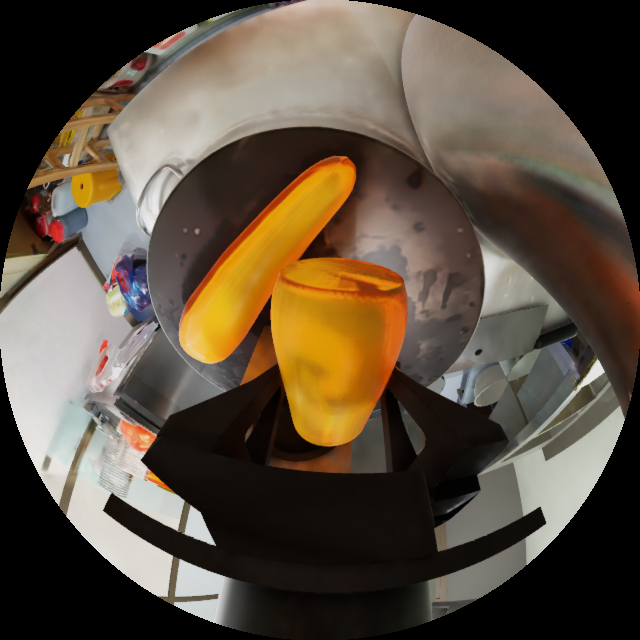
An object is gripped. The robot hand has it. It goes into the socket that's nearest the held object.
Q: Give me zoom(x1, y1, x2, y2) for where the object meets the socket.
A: zoom(150, 200, 480, 530)
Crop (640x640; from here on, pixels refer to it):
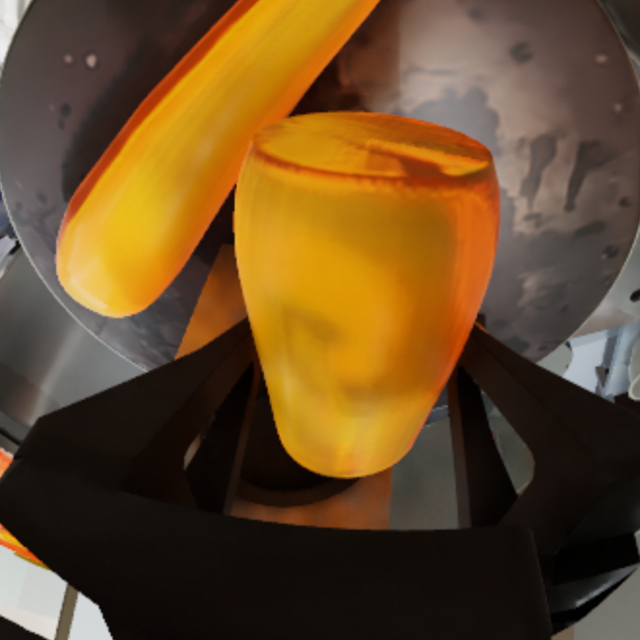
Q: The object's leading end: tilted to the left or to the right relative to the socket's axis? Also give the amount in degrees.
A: left, 2 deg
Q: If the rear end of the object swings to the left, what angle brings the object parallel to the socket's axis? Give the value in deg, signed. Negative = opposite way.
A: 2
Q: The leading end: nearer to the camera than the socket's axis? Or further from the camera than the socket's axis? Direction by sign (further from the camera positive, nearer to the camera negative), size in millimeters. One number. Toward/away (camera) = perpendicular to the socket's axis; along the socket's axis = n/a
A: -1.0
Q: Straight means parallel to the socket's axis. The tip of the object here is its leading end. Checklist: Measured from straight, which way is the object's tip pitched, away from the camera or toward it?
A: The tip is pitched 11° toward the camera.
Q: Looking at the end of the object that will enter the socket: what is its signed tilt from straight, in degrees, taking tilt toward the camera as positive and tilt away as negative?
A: 11°
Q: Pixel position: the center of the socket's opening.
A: (290, 428)
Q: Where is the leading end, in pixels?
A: (348, 424)
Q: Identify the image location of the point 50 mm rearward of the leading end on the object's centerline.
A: (361, 308)
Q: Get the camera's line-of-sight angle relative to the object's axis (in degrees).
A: 35 deg
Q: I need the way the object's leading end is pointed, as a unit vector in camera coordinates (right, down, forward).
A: [-0.04, 0.87, 0.49]
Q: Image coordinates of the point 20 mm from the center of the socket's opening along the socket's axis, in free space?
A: (286, 402)
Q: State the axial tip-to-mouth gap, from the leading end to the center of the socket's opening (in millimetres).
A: 5.0 mm
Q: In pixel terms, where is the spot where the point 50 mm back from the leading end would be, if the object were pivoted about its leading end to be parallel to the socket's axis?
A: (359, 337)
